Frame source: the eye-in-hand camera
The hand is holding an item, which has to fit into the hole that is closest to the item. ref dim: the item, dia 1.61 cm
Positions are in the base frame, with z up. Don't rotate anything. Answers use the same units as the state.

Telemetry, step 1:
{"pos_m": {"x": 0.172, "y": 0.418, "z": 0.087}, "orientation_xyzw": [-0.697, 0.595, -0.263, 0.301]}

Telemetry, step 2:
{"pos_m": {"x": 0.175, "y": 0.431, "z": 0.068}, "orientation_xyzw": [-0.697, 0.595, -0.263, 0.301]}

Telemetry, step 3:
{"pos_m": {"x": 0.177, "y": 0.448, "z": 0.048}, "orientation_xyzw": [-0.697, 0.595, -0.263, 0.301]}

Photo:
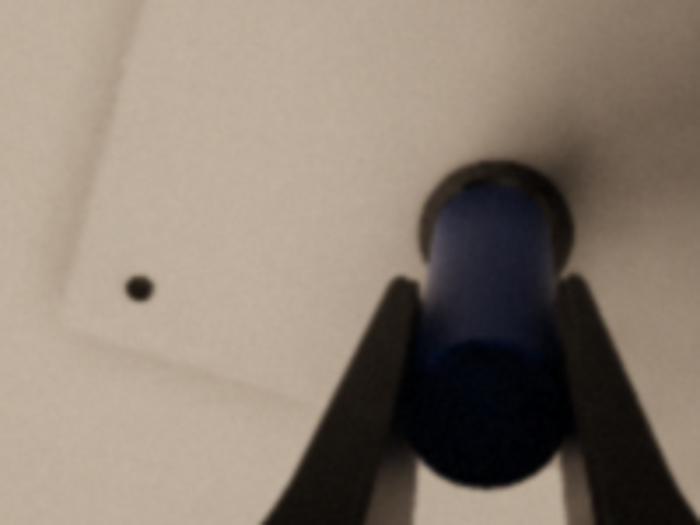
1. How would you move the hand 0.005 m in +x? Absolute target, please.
{"x": 0.182, "y": 0.448, "z": 0.048}
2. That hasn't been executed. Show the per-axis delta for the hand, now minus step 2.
{"x": 0.002, "y": 0.017, "z": -0.020}
